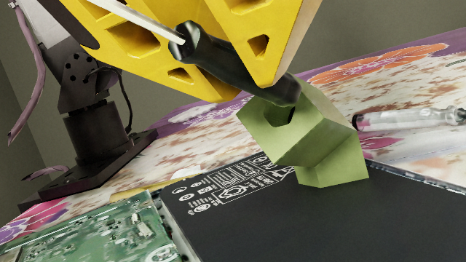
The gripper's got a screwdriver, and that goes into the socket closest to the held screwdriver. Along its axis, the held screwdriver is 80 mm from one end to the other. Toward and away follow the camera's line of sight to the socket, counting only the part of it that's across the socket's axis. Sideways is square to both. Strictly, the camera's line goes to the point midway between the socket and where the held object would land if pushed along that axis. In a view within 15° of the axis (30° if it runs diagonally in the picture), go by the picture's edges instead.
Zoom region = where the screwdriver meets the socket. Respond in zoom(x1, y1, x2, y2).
zoom(200, 0, 390, 190)
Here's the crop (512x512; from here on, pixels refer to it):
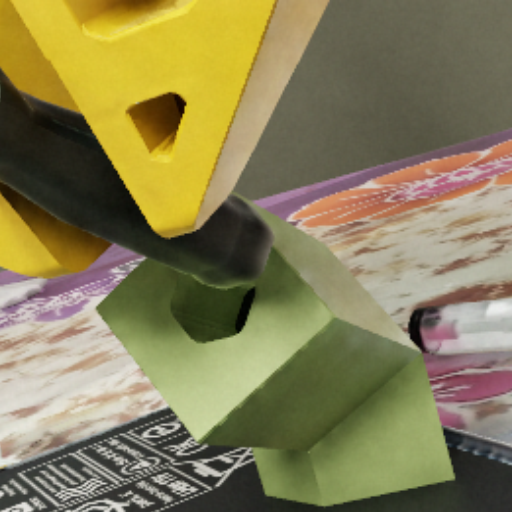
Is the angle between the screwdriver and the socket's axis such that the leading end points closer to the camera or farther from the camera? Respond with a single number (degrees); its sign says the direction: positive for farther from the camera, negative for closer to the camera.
-7
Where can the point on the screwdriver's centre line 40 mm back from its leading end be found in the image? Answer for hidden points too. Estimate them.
(34, 146)
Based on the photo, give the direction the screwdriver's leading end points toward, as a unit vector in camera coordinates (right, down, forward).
[0.56, 0.16, 0.81]
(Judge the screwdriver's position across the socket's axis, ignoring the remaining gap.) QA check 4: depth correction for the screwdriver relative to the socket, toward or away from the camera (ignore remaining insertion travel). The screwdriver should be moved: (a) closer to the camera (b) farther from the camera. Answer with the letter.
b
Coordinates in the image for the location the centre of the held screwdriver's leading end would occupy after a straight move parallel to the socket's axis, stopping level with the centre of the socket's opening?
(270, 264)
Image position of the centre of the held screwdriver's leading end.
(242, 251)
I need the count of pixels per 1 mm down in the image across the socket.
8.0
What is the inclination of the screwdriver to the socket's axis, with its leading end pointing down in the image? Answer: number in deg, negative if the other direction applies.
1
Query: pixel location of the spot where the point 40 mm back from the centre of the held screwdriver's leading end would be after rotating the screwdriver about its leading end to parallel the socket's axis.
(74, 173)
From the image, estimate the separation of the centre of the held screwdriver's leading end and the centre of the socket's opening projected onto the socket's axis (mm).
10 mm
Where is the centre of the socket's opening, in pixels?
(212, 298)
